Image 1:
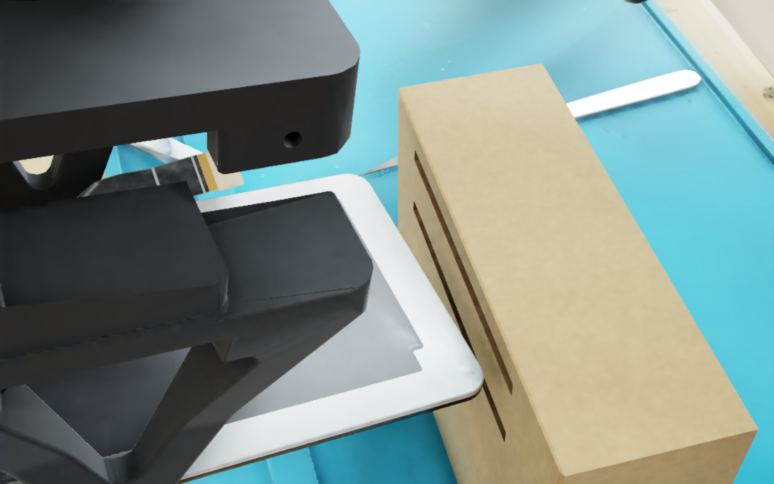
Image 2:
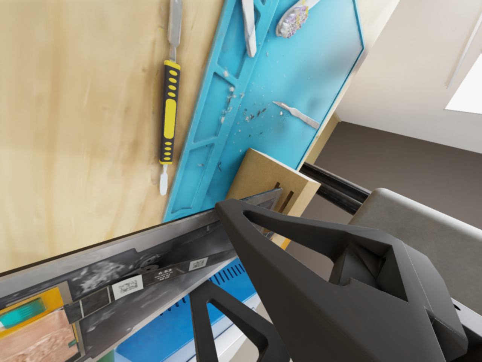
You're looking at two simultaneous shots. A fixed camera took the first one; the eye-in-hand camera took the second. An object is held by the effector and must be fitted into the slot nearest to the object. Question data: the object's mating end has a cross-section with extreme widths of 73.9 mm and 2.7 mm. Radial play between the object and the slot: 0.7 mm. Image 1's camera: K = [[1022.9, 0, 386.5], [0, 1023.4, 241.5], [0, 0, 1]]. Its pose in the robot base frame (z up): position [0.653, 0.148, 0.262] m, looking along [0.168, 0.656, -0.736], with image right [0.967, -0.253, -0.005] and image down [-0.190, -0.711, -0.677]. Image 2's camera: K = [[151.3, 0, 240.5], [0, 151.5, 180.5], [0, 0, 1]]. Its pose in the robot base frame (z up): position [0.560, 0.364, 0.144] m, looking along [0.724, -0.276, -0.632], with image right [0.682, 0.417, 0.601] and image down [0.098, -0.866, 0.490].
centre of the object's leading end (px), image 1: (421, 271)
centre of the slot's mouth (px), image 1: (458, 260)
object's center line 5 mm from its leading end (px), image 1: (402, 276)
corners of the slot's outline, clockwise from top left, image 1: (414, 148), (513, 384), (511, 396), (414, 160)
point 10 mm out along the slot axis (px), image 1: (417, 268)
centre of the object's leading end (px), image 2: (269, 216)
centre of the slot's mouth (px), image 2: (274, 220)
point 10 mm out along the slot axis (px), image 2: (269, 221)
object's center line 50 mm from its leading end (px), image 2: (238, 234)
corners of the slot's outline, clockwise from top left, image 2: (290, 190), (294, 192), (260, 247), (258, 245)
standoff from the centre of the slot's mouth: 8.1 mm
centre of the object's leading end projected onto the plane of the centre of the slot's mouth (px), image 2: (273, 216)
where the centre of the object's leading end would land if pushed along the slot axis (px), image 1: (454, 265)

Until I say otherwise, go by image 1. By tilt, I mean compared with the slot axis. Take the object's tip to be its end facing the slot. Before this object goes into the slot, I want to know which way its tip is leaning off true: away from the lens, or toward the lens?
Away from the lens

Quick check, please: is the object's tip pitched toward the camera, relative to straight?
No

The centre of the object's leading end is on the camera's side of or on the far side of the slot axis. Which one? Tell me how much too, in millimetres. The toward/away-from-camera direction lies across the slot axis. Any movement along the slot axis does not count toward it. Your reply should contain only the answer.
far side, 5.2 mm

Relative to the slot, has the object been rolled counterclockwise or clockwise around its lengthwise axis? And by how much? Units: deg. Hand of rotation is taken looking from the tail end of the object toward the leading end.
counterclockwise, 1°
